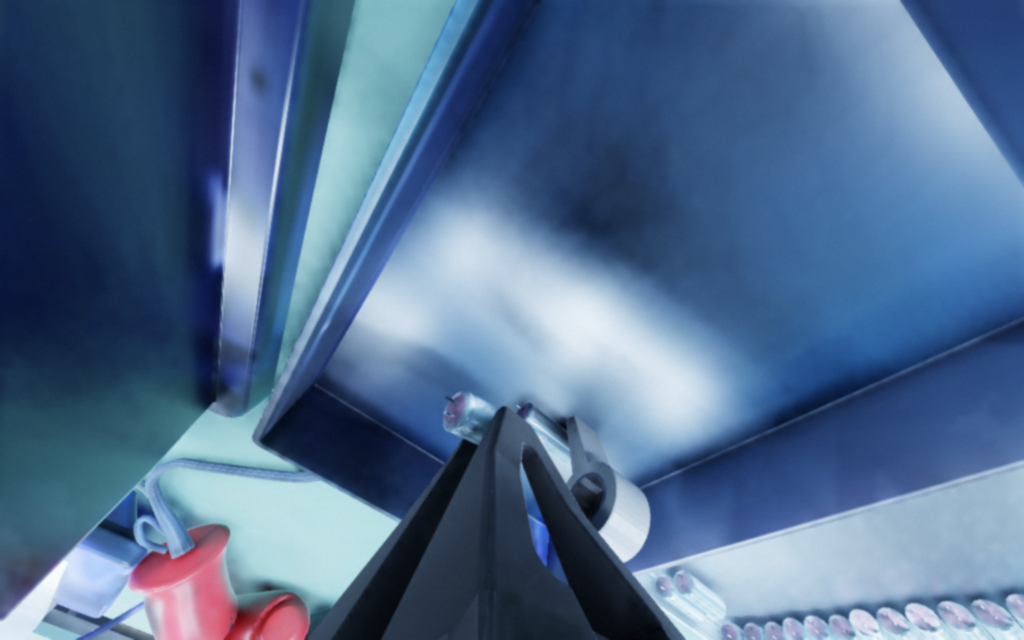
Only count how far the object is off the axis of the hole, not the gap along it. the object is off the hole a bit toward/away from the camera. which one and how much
away, 6.9 mm
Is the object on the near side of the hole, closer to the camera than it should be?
No
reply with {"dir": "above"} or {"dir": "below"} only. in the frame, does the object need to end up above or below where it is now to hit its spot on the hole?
{"dir": "below"}
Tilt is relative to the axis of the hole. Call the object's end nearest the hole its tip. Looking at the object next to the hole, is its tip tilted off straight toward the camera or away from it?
Its tip is tilted off away from the camera.
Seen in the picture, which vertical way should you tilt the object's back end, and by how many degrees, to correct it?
Up, 5.8°
